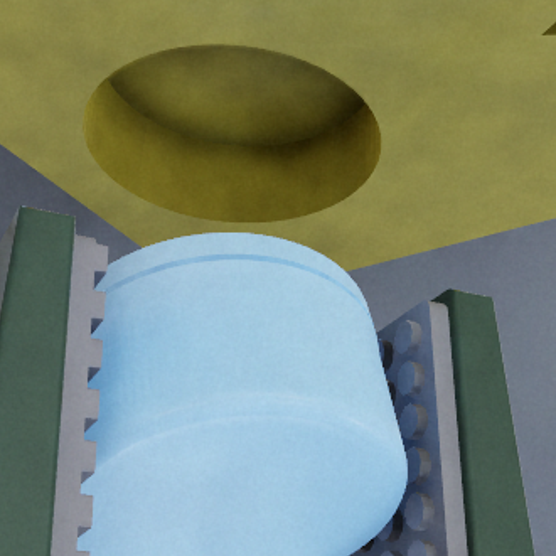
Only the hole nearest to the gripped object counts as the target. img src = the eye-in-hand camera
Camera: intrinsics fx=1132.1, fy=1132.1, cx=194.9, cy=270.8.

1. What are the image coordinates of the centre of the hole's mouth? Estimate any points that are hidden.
[230, 143]
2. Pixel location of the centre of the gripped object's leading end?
[209, 346]
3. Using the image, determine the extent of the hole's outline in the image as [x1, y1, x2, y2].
[83, 44, 381, 222]
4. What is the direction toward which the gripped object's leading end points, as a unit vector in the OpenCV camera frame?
[-0.10, -0.72, 0.69]
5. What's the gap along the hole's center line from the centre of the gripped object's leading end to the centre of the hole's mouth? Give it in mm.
24.3 mm
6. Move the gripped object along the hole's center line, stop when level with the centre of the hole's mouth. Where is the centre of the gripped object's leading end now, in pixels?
[230, 143]
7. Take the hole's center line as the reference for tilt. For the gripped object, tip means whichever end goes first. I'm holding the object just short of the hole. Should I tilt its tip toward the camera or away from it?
Toward the camera.
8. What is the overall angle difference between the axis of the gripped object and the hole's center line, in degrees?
19
